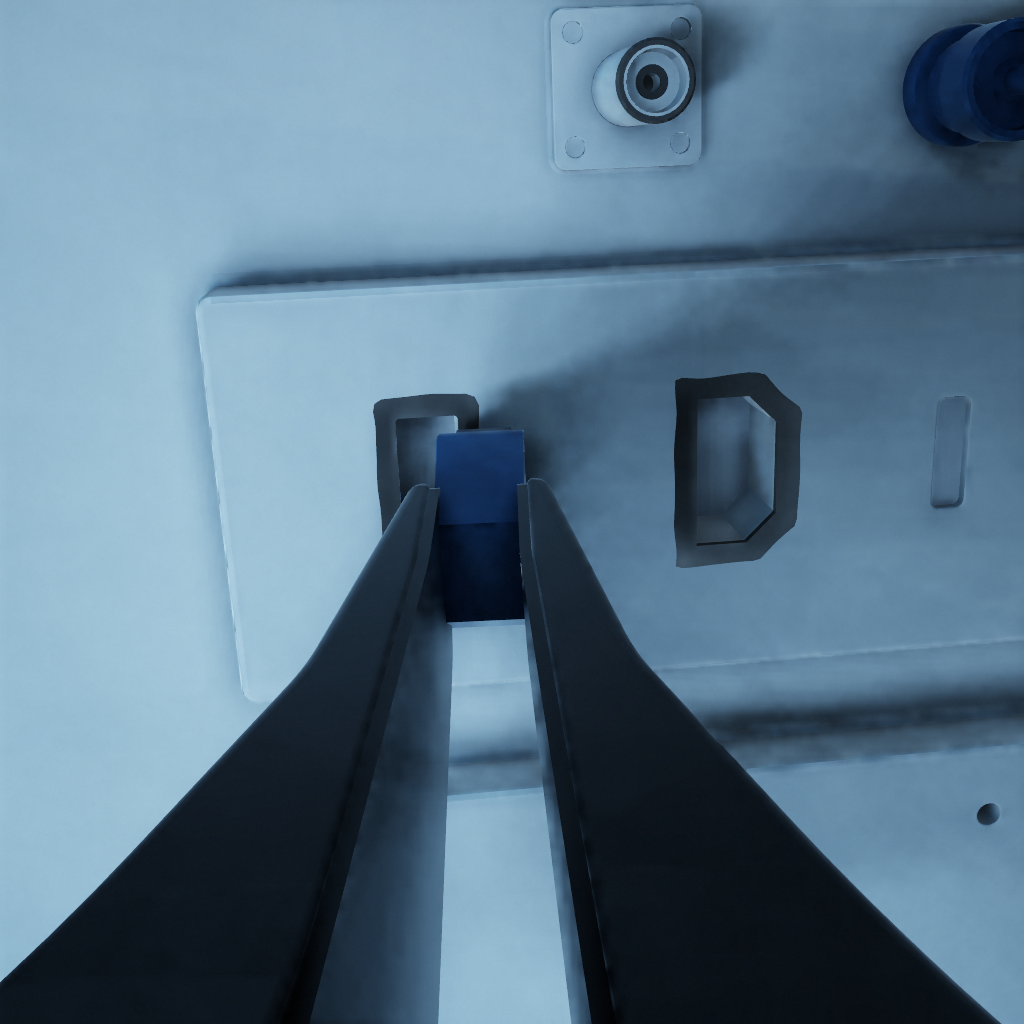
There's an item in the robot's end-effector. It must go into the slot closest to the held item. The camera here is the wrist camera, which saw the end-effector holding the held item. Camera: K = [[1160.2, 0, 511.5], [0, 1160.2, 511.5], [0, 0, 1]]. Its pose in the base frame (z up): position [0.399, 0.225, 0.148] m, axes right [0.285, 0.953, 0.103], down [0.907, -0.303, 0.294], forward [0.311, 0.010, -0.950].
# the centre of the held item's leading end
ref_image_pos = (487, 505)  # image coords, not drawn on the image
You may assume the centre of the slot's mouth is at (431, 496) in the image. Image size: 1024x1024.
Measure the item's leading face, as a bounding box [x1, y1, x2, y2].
[456, 427, 518, 582]
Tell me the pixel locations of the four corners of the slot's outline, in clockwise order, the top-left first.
(394, 418), (458, 414), (466, 571), (405, 575)
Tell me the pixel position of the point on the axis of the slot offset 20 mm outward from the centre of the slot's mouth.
(438, 551)
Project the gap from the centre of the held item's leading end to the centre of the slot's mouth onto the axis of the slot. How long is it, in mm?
2.9 mm
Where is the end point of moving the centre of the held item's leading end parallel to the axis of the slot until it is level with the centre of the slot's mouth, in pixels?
(485, 498)
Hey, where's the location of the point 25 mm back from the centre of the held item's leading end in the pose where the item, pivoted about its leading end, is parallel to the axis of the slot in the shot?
(509, 580)
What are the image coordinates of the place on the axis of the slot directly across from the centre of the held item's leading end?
(432, 503)
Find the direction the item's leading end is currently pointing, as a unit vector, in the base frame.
[0.08, 0.08, -0.99]
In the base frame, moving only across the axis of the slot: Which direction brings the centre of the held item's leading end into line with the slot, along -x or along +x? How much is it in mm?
-x, 2.3 mm
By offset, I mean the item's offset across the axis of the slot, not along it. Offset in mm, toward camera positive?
-1.7 mm
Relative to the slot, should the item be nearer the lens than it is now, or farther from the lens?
Nearer
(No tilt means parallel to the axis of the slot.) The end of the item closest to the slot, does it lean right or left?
It leans right.
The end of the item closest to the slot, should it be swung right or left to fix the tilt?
It should be swung left.
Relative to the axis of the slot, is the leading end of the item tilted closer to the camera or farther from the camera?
farther
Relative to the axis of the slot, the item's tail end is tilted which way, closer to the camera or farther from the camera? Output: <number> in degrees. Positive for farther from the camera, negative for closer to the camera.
-4
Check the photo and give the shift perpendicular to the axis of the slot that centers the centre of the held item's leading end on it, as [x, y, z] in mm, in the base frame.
[-2.3, -6.1, 0.0]
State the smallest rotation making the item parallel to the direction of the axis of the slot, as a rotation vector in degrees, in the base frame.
[-5, 5, 0]
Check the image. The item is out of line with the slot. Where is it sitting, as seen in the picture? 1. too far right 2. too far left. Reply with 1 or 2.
1
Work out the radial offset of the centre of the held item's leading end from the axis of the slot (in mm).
6.5 mm
